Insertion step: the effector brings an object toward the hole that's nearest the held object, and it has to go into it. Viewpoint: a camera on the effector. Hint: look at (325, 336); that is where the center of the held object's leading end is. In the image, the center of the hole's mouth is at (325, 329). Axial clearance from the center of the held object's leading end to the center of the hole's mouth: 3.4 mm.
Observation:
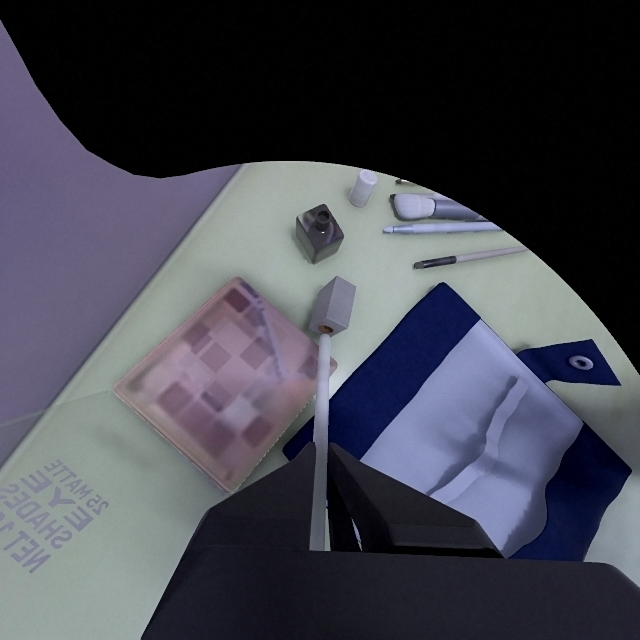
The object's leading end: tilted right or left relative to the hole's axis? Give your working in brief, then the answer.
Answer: Leading end at (325, 336)
50 mm back along its center line: (321, 408)
If it were straight, that would be at (306, 411)
The difference has a component of 13.6 px right
At about 1.76 px/mm, that's 13.6 / 1.76 = 7.7 mm
Its back end leans asin(7.7 / 50) = 9° that way, so its leading end points left
Answer: left
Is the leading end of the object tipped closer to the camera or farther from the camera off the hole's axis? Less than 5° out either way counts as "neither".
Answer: farther
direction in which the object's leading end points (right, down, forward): [0.05, -0.75, 0.66]
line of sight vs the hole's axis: 64°
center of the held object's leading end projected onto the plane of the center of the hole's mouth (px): (326, 331)
